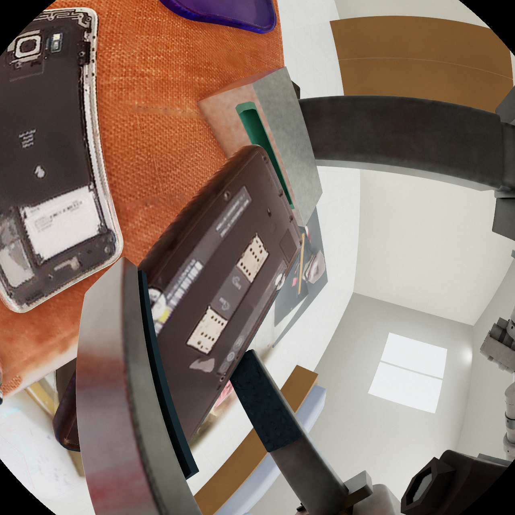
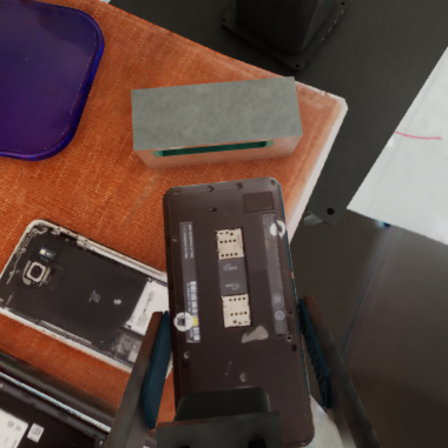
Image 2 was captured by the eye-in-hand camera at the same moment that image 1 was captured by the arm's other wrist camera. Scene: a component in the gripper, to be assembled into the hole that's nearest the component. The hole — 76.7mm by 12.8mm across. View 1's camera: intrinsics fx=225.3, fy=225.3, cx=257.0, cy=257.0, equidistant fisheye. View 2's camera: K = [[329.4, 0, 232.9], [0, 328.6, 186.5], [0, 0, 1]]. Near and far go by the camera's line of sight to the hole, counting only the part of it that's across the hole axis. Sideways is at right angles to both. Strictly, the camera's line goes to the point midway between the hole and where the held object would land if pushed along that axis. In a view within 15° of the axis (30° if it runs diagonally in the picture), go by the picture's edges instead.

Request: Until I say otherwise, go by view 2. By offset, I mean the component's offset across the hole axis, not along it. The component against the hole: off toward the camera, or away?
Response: toward the camera

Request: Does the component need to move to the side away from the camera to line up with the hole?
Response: Yes

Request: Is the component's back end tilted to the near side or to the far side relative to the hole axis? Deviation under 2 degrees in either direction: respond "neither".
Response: neither

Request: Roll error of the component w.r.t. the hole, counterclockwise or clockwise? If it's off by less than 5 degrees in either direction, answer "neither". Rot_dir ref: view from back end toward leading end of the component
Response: neither
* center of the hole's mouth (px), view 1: [268, 161]
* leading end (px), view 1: [281, 198]
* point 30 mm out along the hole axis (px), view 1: [245, 190]
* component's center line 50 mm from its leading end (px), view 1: [230, 276]
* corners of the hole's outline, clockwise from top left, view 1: [238, 111], [255, 108], [292, 205], [277, 203]
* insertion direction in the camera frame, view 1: [0.48, -0.79, 0.38]
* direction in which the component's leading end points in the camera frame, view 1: [0.48, -0.79, 0.38]
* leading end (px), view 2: [220, 183]
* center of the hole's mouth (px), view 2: [213, 148]
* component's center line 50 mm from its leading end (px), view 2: [229, 265]
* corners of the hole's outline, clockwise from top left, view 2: [157, 150], [267, 140], [265, 147], [160, 156]
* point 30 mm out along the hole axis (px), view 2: [216, 189]
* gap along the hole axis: 0.031 m
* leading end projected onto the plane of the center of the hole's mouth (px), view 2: [216, 136]
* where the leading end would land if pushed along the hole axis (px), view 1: [302, 166]

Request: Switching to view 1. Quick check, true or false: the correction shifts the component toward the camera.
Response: False

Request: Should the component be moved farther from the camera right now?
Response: Yes

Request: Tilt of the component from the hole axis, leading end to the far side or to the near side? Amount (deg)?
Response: 0 degrees

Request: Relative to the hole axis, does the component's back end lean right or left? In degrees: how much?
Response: 0 degrees
